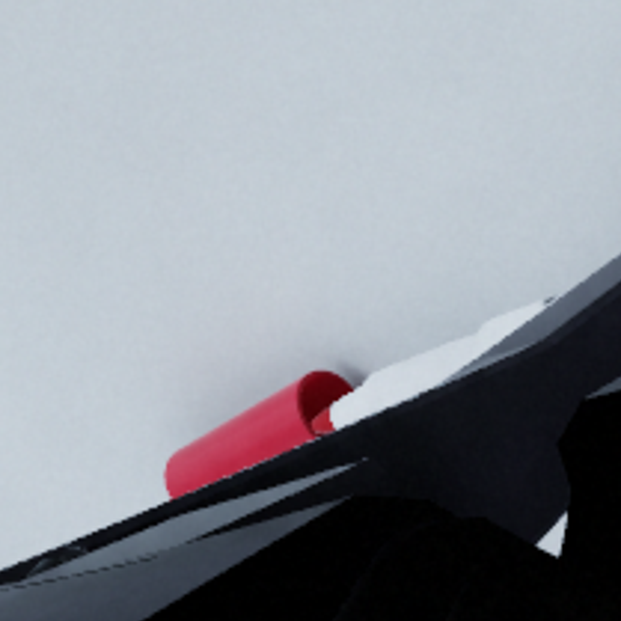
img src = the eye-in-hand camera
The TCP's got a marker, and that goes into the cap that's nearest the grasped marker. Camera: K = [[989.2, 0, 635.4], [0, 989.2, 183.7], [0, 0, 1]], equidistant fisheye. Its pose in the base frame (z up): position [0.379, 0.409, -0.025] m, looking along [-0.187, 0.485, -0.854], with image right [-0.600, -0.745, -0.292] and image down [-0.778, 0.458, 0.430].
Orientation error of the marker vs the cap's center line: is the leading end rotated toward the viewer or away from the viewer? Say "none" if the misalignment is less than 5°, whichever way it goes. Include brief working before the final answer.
Leading end at (314, 426)
10 mm back along its center line: (360, 412)
If it were straight, that would be at (359, 401)
The difference has a component of 3.4 px toward the viewer
At about 6.21 px/mm, that's 3.4 / 6.21 = 0.5 mm
Its tail end leans asin(0.5 / 10) = 3° that way, so its leading end points away from the viewer
Answer: none
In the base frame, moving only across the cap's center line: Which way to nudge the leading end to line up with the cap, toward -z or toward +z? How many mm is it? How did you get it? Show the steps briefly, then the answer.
Move toward the bottom of the picture ≈ -1.0 mm, along [-0.96, 0.00, 0.26]
Move away from the viewer ≈ 4.6 mm, along [-0.26, 0.01, -0.96]
z: -1.0 × 0.26 + 4.6 × -0.96 = -4.7 mm
Answer: 4.7 mm -z
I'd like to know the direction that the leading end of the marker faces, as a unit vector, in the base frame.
[0.10, 0.99, -0.08]
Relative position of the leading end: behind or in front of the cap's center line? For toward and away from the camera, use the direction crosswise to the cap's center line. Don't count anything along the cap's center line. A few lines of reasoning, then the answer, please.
Leading end at (314, 426), cap at (330, 407)
Gap along the axis ≈ 0.9 mm
Pushed straight in, it lands at (311, 428)
Its miss has a component of 27.3 px toward the viewer
Scale that way ≈ 5.93 px/mm
Offset = 27.3 / 5.93 = 4.6 mm
Answer: in front
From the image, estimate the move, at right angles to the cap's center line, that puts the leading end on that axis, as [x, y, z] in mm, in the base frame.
[-0.2, 0.0, -4.7]
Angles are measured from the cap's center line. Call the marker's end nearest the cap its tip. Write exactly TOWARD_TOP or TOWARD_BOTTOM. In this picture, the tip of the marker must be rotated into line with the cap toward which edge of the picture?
TOWARD_BOTTOM
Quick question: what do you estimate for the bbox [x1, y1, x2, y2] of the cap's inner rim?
[300, 374, 360, 442]
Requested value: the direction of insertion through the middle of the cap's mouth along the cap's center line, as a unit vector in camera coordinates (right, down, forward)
[-0.75, 0.46, 0.48]
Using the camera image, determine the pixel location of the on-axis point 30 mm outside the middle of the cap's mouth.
(480, 321)
